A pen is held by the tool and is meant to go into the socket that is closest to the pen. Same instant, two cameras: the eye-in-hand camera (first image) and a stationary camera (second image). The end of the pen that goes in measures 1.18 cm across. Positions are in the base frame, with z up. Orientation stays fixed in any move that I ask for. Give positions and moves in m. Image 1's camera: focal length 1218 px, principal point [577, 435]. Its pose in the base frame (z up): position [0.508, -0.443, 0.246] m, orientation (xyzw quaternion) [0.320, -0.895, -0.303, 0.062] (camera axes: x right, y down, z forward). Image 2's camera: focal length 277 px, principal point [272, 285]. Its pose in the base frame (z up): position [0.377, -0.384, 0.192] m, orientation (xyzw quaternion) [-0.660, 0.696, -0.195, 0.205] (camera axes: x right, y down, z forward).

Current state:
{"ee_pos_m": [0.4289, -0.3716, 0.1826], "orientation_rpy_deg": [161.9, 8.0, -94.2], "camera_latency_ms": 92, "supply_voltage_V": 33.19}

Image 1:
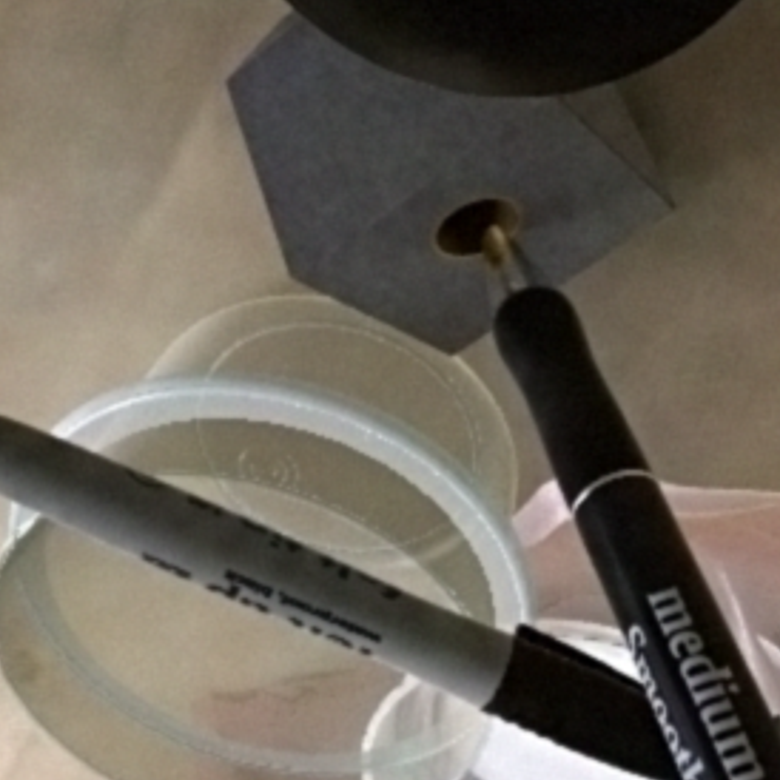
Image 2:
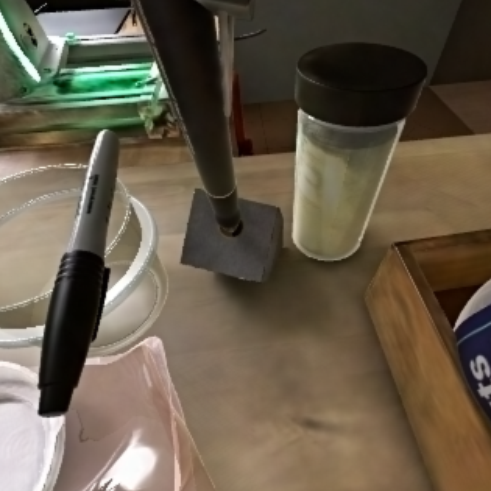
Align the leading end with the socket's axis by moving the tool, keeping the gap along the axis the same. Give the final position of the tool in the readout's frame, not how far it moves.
[0.4309, -0.3713, 0.1841]
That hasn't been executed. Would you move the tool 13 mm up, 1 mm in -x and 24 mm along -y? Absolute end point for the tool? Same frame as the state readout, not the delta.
[0.4279, -0.3956, 0.1956]
